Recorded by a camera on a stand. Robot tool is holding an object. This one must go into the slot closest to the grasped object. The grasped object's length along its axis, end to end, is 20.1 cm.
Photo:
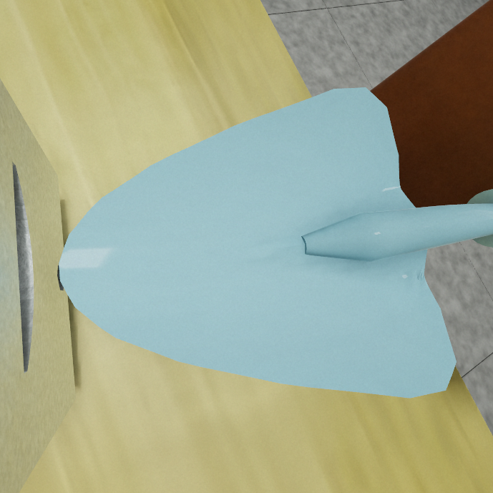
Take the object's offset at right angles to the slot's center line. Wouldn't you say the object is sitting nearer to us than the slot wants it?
No

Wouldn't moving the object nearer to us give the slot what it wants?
Yes

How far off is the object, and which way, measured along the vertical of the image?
3 mm toward the bottom
